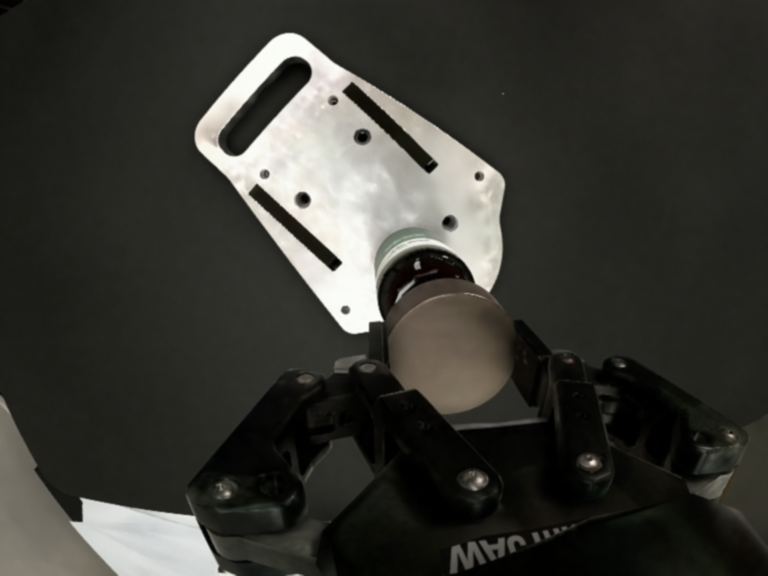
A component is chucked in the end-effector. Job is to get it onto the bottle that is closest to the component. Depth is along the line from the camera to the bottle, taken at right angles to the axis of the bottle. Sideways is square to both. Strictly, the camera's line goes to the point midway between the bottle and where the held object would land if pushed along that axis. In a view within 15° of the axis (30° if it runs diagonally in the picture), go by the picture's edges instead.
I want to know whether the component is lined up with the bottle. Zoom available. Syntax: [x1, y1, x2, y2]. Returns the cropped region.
[330, 190, 560, 420]
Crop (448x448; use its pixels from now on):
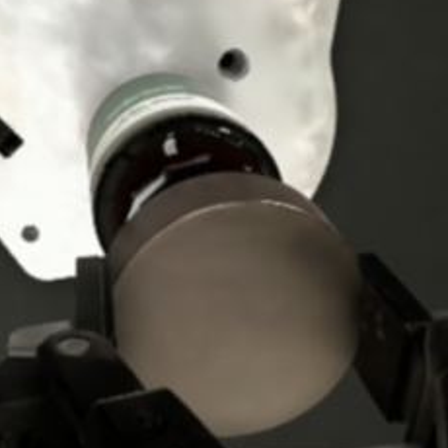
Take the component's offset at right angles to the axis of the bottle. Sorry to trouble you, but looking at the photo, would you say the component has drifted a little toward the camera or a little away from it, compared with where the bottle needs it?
toward
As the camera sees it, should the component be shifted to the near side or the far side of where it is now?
the far side
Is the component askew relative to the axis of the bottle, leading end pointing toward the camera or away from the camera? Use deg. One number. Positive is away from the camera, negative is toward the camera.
-1
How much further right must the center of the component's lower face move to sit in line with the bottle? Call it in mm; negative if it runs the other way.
0.5
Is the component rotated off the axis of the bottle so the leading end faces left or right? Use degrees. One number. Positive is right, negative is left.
2
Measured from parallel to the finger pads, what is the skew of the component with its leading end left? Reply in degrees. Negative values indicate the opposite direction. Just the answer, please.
-1
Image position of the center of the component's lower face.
(224, 289)
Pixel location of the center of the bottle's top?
(204, 240)
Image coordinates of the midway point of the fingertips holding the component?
(222, 292)
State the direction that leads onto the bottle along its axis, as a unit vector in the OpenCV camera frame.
[-0.05, -0.30, 0.95]
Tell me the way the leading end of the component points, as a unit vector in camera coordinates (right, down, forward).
[-0.02, -0.33, 0.94]
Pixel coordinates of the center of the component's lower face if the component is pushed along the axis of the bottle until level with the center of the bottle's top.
(188, 208)
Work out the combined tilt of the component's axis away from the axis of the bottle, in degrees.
2°
